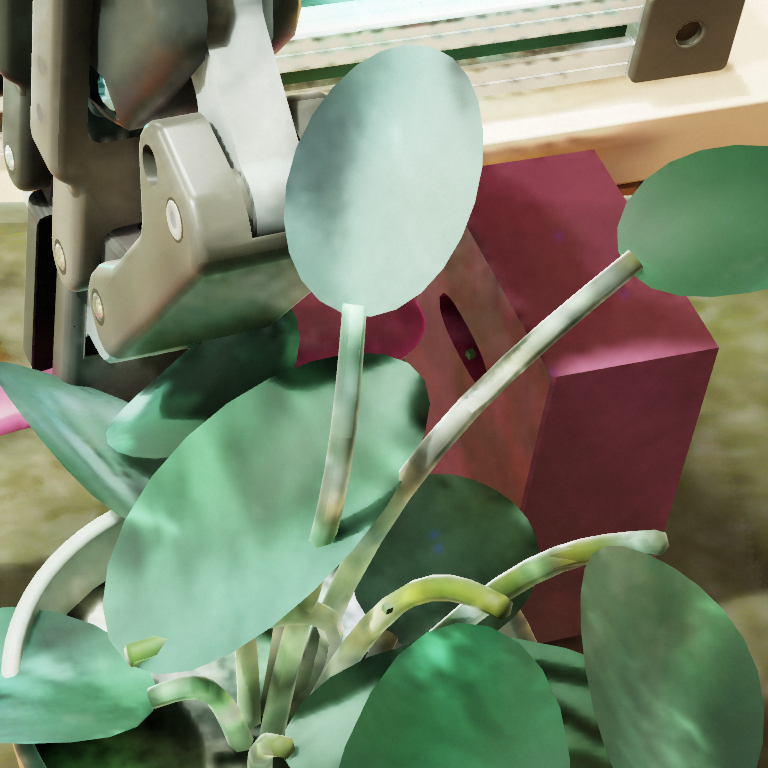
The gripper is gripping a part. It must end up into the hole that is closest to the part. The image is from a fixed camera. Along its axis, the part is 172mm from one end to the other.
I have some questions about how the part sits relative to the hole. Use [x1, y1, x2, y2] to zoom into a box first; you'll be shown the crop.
[290, 160, 600, 470]
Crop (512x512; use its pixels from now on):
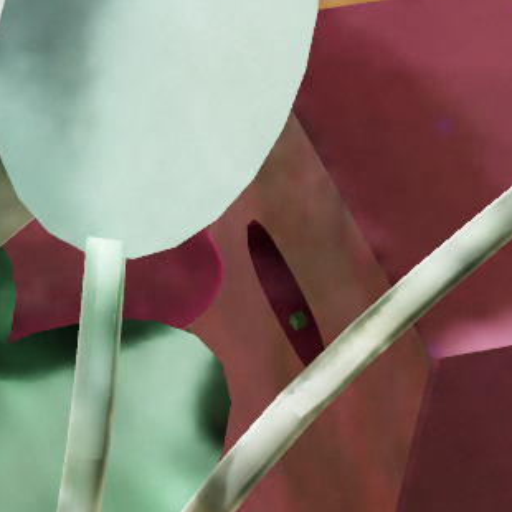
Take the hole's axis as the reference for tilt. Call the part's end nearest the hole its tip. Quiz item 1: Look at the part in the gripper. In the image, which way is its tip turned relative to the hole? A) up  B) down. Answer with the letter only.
A
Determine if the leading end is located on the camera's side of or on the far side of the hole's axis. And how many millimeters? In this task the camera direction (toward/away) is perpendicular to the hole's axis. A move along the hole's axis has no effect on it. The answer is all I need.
camera's side, 5.2 mm
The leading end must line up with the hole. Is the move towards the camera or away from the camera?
away
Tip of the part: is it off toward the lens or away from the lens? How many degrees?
Toward the lens, 6°
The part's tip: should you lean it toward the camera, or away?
away
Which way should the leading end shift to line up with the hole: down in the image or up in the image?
down
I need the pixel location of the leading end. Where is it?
[217, 244]
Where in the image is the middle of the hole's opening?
[285, 298]
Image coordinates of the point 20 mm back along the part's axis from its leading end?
[41, 288]
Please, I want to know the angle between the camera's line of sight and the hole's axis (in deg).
69 deg
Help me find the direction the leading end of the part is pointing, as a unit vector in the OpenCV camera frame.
[0.94, -0.25, 0.22]
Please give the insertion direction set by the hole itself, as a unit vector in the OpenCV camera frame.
[0.93, -0.16, 0.33]
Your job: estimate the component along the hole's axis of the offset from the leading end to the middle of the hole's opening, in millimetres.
8.8 mm
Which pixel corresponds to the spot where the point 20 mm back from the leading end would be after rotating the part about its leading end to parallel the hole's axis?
[43, 273]
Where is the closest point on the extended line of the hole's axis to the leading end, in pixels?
[212, 311]
